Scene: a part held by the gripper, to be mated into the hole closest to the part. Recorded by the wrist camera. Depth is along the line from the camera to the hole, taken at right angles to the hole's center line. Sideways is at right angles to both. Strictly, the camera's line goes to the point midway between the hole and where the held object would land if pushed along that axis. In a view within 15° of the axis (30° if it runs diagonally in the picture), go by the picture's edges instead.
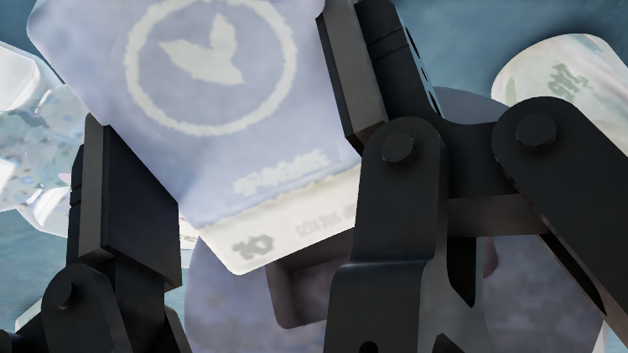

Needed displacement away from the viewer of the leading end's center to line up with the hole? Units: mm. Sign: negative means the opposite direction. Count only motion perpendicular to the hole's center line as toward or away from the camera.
-6.6
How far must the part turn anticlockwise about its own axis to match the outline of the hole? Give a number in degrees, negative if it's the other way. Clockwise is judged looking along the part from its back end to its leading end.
-1
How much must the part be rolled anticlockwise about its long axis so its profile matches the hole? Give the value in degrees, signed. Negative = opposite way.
-1
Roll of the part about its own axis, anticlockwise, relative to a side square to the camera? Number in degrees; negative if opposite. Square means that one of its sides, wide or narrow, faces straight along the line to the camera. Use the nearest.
-21
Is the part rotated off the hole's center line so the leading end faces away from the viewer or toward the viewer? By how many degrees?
Toward, 20°
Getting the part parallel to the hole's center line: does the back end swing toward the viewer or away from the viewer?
Toward
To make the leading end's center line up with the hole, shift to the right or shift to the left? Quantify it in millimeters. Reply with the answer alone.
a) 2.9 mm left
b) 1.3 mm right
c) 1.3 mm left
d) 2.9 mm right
d
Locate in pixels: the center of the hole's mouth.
(372, 257)
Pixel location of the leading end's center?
(327, 215)
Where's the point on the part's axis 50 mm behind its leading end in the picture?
(213, 48)
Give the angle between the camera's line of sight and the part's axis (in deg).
55°
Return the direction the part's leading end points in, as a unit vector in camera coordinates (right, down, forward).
[0.48, 0.70, 0.52]
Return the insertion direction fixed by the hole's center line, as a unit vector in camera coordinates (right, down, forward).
[0.36, 0.50, 0.78]
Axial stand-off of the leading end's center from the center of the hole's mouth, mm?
17.7 mm
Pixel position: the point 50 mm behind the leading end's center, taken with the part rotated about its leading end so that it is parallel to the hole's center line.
(234, 89)
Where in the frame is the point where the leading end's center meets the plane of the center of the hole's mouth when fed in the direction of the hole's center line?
(350, 245)
